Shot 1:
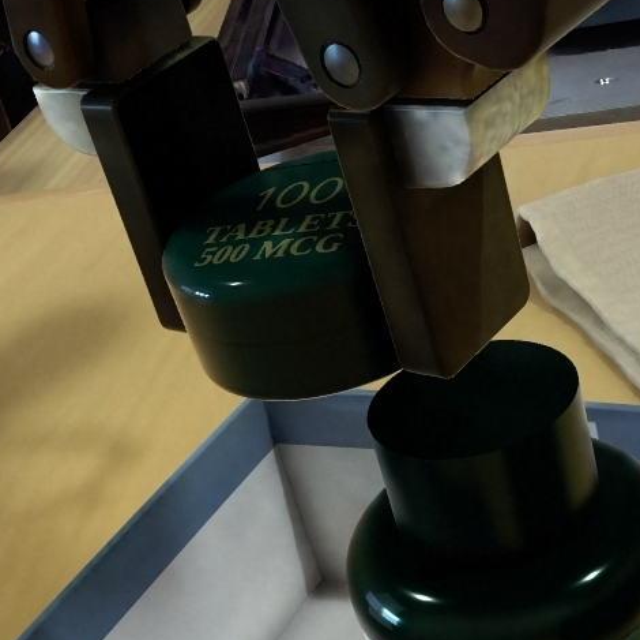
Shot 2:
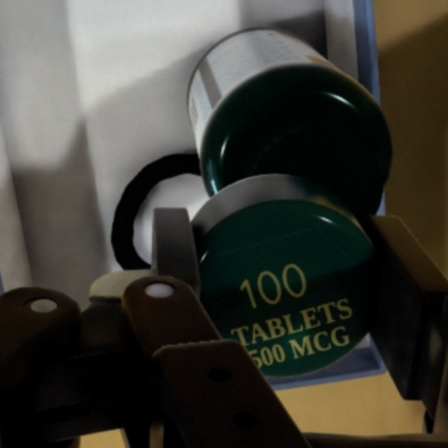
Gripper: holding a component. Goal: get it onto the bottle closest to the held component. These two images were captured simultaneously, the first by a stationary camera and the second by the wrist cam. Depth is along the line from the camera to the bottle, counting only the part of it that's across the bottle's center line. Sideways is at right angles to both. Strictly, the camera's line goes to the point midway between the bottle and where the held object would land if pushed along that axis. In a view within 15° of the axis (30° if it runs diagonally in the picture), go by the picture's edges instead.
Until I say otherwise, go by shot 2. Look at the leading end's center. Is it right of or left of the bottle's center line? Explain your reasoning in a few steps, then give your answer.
Leading end at [270, 257], bottle at [316, 192]
Gap along the axis ≈ 16.4 mm
Pushed straight on, it lands at [260, 229]
Its miss has a component of 66.2 px left
Scale that way ≈ 4.29 px/mm
Offset = 66.2 / 4.29 = 15.4 mm
Answer: Left
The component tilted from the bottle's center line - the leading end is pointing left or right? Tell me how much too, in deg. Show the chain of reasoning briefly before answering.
Leading end at [270, 257]
10 mm back along its center line: [277, 278]
If it were straight, that would be at [278, 277]
The difference has a component of 1.0 px left
At about 4.86 px/mm, that's 1.0 / 4.86 = 0.2 mm
Its rear end leans asin(0.2 / 10) = 1° that way, so its leading end points right
Answer: Right, 1 deg
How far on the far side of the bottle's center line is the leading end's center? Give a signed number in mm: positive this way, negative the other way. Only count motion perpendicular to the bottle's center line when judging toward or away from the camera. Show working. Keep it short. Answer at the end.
Shot 2: leading end at [270, 257], bottle at [316, 192]
Shot 1: leading end at [336, 322], bottle at [471, 396]
Let g be the gap along the axis, d the offset away from shot 2's camera, and s the offset to the right in shot 2
s ≈ -15.4 mm
In shot 2 it looks 7.4 mm out along the axis: 0.39 g + 0.92 d + 0.1 s = 7.4
In shot 1 it looks 14.5 mm out along the axis: 0.86 g - 0.5 d - 0.11 s = 14.5
Solving: g = 16.5 mm, d = 2.7 mm
Answer: 2.7
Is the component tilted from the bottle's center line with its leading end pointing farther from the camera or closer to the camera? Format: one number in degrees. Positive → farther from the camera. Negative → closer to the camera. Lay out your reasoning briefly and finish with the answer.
Leading end at [270, 257]
10 mm back along its center line: [277, 278]
If it were straight, that would be at [278, 277]
The difference has a component of 0.9 px farther from the camera
At about 4.39 px/mm, that's 0.9 / 4.39 = 0.2 mm
Its rear end leans asin(0.2 / 10) = 1° that way, so its leading end points closer to the camera
Answer: -1
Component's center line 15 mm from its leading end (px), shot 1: [306, 227]
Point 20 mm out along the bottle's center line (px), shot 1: [441, 274]
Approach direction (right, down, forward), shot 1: [0.24, 0.82, 0.51]
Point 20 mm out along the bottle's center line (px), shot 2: [335, 223]
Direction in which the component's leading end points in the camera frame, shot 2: [0.05, -0.34, 0.94]
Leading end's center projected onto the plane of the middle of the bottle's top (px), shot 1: [365, 420]
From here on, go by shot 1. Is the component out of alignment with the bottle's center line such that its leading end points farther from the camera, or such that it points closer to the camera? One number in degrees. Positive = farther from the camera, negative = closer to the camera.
1
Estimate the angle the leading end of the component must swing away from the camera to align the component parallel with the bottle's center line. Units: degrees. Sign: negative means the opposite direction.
-1
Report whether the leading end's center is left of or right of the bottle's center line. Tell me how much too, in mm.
Left, 15.6 mm
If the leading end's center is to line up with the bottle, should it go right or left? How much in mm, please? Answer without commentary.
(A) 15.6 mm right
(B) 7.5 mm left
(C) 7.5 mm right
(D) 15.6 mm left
A
